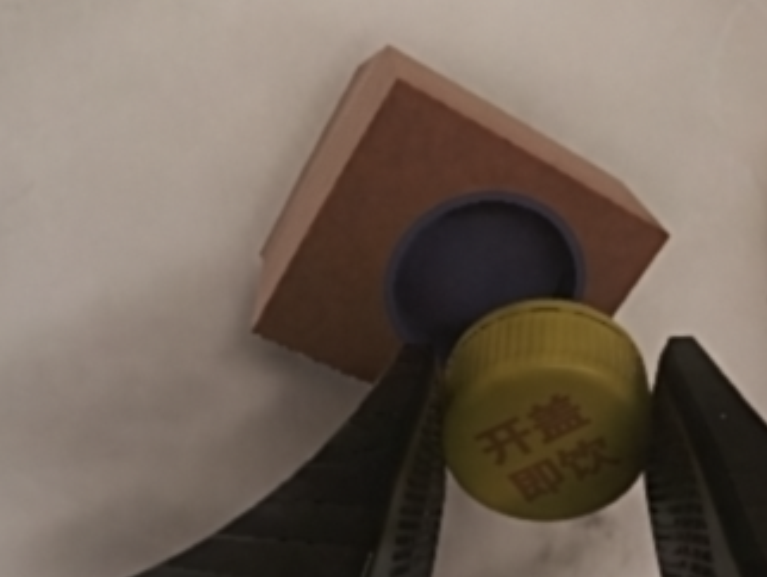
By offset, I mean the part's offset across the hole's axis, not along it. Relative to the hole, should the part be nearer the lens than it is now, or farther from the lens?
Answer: Nearer
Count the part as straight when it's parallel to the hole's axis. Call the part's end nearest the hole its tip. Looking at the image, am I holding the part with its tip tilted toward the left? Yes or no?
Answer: No
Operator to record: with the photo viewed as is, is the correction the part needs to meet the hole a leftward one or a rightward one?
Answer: Leftward
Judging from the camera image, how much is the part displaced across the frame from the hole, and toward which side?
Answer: 3 mm toward the right
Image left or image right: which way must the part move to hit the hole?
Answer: Image left
